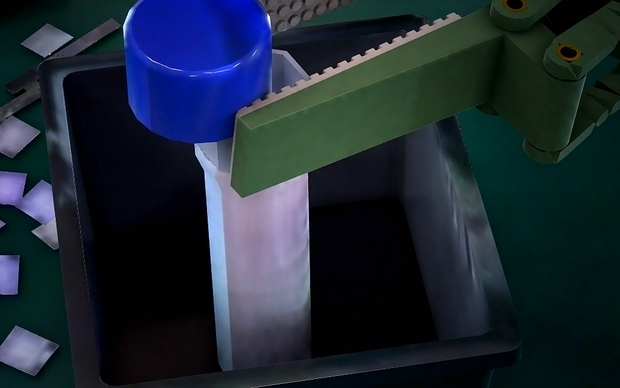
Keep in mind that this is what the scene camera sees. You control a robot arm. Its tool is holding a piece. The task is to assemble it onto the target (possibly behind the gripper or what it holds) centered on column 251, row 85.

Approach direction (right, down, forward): [0.01, 0.67, 0.74]
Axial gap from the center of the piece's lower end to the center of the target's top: 7.8 mm
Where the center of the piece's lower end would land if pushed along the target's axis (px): [201, 113]
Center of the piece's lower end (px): [199, 90]

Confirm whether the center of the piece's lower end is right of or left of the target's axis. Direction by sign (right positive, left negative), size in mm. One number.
-12.6

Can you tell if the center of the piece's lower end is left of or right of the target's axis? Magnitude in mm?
Left, 12.6 mm
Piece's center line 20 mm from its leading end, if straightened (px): [195, 29]

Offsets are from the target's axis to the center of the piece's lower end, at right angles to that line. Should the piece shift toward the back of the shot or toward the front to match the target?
Toward the back

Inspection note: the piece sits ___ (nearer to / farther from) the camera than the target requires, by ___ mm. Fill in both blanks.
Nearer to, 8.6 mm

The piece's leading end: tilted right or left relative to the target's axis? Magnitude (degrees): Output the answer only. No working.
Left, 1°
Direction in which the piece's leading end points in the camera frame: [-0.01, 0.67, 0.74]
